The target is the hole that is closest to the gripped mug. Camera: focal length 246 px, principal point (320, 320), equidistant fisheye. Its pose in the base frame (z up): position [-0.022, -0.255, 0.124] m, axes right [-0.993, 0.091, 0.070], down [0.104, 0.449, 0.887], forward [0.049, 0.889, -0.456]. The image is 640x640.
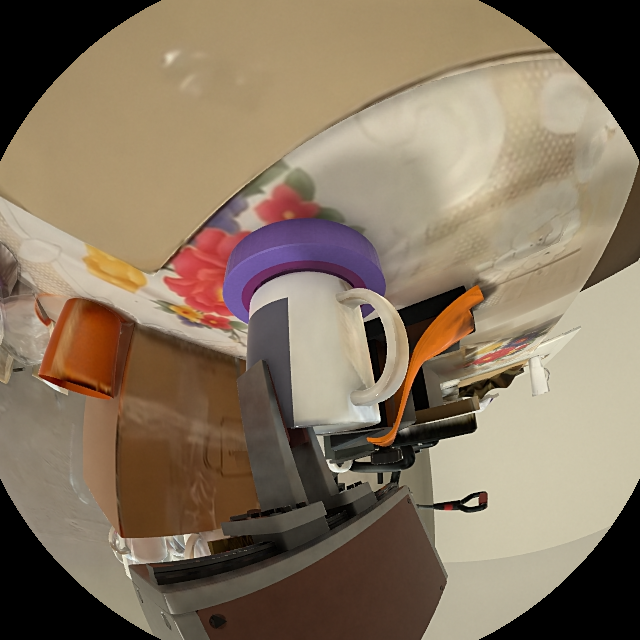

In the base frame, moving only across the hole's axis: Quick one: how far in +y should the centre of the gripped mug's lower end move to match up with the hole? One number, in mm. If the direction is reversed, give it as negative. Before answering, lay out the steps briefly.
Move right ≈ 0.5 mm, along [-0.99, 0.12, 0.00]
Move away from the camera ≈ 3.8 mm, along [0.12, 0.99, 0.00]
y: 0.5 × 0.12 + 3.8 × 0.99 = 3.8 mm
Answer: +3.8

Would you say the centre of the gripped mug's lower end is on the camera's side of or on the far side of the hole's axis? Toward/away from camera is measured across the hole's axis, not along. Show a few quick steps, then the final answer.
Leading end at (304, 302), hole at (304, 302)
Gap along the axis ≈ 3.1 mm
Pushed straight in, it lands at (303, 299)
Its miss has a component of 2.6 px towards the camera
Scale that way ≈ 0.68 px/mm
Offset = 2.6 / 0.68 = 3.8 mm
Answer: camera's side

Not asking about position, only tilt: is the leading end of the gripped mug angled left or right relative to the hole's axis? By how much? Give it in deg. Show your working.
Leading end at (304, 302)
50 mm back along its center line: (308, 365)
If it were straight, that would be at (307, 366)
The difference has a component of 1.7 px right
At about 1.49 px/mm, that's 1.7 / 1.49 = 1.1 mm
Its rear end leans asin(1.1 / 50) = 1° that way, so its leading end points left
Answer: left, 1 degree

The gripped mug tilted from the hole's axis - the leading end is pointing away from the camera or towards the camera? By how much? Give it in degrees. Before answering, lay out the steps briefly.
If it were straight, the gripped mug would be seen about 59° from end-on
It's seen about 56° from end-on
Its rear end leans 59 - 56 = 3° towards the camera, so its leading end points away from the camera
Answer: away, 3 degrees

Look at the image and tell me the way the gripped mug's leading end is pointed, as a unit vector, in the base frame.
[0.03, 0.04, -1.00]

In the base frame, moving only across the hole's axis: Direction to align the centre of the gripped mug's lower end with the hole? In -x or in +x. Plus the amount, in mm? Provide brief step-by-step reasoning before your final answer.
Move right ≈ 0.5 mm, along [-0.99, 0.12, 0.00]
Move away from the camera ≈ 3.8 mm, along [0.12, 0.99, 0.00]
x: 0.5 × -0.99 + 3.8 × 0.12 = 0.0 mm
Answer: 0.0 mm

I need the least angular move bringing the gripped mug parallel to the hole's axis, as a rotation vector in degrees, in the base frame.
[-2, 2, 0]

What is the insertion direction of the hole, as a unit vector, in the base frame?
[0.00, 0.00, -1.00]
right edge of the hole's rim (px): (356, 299)
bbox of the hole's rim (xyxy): [251, 268, 357, 325]
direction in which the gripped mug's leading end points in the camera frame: [-0.09, -0.87, 0.49]
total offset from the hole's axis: 3.8 mm
